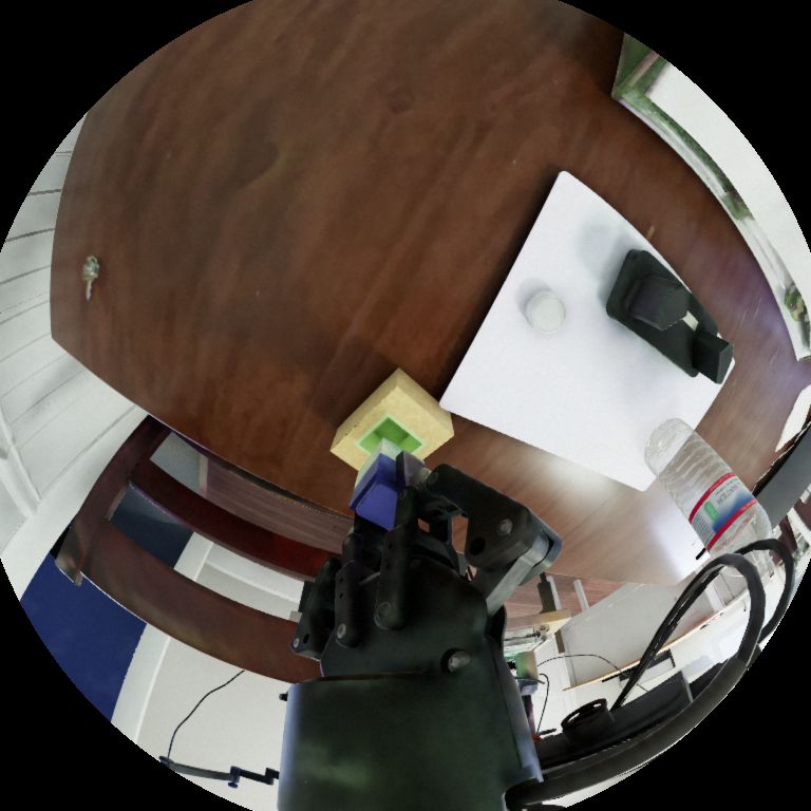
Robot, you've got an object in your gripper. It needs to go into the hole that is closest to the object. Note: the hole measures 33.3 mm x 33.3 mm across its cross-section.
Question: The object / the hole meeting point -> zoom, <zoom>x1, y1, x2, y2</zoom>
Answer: <zoom>310, 390, 480, 560</zoom>
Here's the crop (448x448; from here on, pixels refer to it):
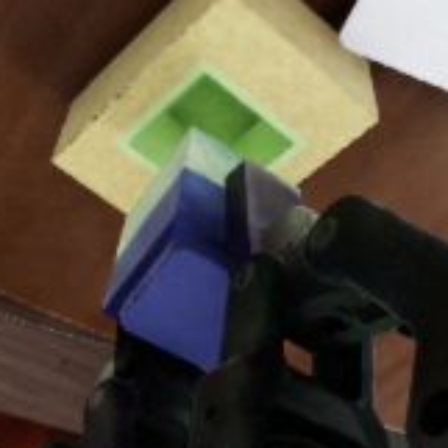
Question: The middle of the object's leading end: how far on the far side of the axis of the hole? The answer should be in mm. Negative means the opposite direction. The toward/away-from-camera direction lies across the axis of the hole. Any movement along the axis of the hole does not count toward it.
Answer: 0.1
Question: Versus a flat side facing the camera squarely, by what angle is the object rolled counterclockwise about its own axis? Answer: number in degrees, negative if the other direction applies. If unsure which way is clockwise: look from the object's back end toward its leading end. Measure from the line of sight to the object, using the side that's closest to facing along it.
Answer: -27
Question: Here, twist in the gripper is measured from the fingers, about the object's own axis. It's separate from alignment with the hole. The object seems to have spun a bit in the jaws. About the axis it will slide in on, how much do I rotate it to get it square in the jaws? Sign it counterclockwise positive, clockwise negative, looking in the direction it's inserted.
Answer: -9°
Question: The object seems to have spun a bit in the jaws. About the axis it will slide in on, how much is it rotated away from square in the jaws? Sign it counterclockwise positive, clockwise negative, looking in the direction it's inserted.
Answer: 9°
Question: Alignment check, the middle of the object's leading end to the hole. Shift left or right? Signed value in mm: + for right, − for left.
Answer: -2.2
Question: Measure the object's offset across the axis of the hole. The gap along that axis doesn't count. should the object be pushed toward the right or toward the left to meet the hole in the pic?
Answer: toward the left
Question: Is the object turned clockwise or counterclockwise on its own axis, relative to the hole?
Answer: counterclockwise
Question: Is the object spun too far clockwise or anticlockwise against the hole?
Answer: anticlockwise
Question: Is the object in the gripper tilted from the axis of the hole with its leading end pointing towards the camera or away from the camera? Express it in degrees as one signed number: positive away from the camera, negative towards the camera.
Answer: 9
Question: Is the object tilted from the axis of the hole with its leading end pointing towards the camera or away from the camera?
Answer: away
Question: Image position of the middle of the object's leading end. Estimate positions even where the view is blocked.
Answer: (211, 202)
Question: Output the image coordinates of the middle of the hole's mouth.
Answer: (209, 144)
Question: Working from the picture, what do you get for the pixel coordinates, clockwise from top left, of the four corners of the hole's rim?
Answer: (126, 143), (204, 71), (295, 143), (214, 207)
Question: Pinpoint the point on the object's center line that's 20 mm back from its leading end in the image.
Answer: (207, 248)
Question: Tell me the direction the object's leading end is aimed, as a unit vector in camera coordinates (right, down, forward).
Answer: [0.01, -0.35, 0.94]
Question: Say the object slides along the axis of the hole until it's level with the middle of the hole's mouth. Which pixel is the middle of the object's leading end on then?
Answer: (217, 145)
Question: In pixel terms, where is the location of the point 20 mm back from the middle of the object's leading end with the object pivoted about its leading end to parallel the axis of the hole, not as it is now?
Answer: (206, 258)
